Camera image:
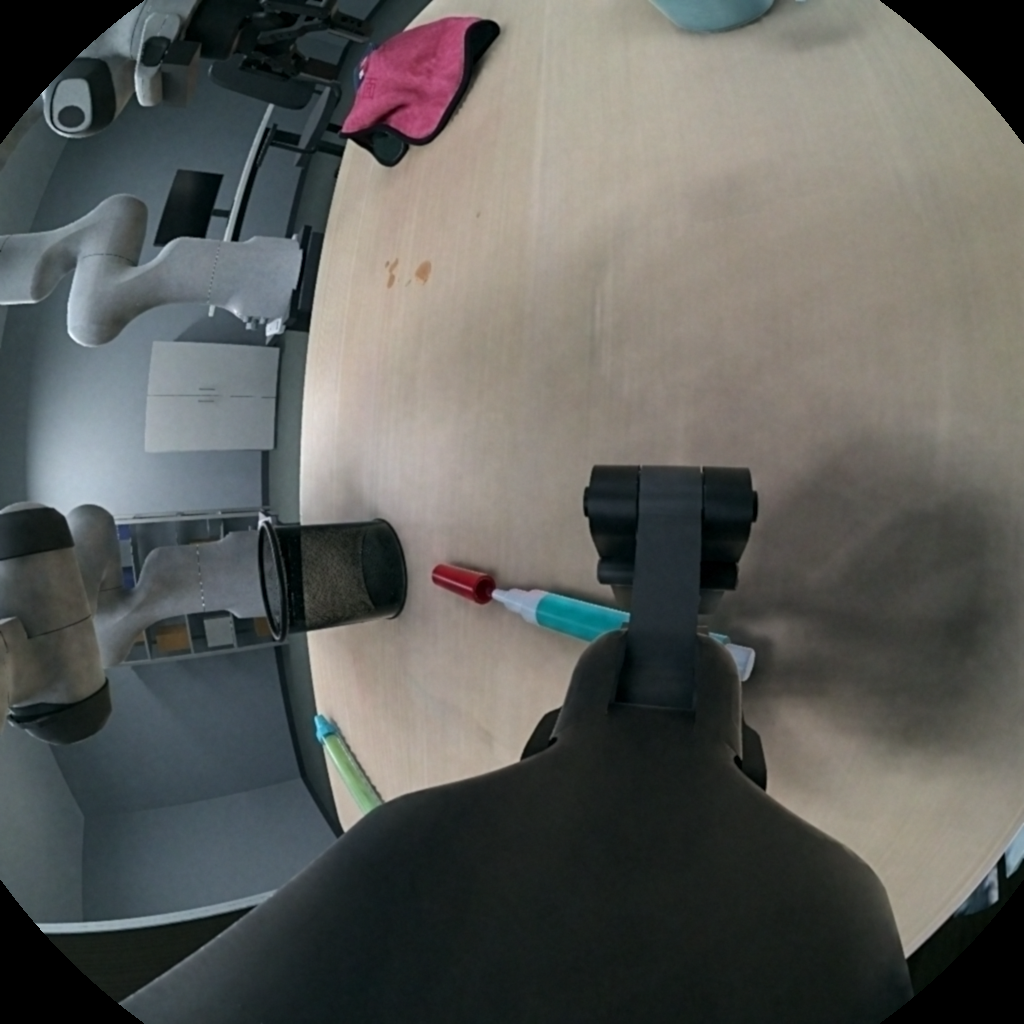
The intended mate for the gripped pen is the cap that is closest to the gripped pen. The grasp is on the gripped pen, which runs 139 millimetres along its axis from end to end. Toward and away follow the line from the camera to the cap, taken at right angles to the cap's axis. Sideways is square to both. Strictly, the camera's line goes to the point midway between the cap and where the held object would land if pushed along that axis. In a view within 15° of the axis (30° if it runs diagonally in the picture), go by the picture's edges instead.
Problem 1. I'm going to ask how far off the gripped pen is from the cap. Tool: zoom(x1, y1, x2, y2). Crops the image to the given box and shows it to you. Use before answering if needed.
zoom(430, 530, 530, 630)
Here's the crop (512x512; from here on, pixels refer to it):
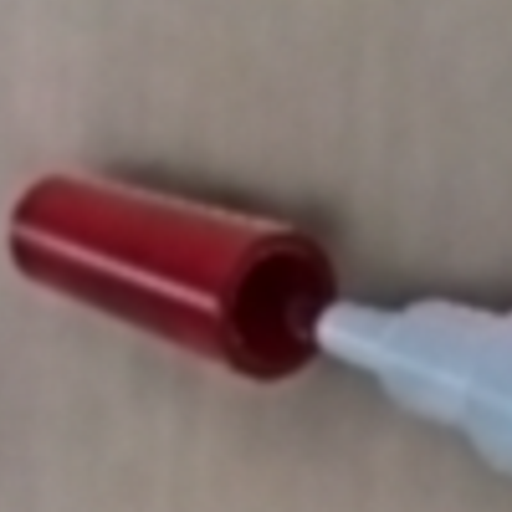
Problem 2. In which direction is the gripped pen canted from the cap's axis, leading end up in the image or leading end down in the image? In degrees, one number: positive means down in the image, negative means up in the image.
0
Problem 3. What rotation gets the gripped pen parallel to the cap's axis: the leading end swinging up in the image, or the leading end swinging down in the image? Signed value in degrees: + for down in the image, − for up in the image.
0
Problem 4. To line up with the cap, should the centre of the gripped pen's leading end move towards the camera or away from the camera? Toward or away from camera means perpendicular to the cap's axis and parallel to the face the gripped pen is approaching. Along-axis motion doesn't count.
Away
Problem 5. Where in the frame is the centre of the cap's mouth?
(280, 307)
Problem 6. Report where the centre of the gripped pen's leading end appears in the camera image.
(293, 313)
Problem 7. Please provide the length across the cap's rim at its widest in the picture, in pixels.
117
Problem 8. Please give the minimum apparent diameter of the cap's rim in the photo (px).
87
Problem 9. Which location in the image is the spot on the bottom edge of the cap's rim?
(261, 362)
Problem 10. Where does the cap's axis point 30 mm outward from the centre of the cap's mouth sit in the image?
(477, 372)
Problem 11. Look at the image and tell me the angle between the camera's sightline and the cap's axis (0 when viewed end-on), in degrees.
42
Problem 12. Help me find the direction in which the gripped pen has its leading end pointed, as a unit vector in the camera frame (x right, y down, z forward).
[-0.67, -0.07, 0.74]
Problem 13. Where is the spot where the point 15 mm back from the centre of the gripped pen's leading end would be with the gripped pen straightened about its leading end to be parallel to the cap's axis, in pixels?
(390, 345)
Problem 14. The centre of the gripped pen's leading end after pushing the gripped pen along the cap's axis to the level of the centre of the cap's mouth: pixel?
(266, 304)
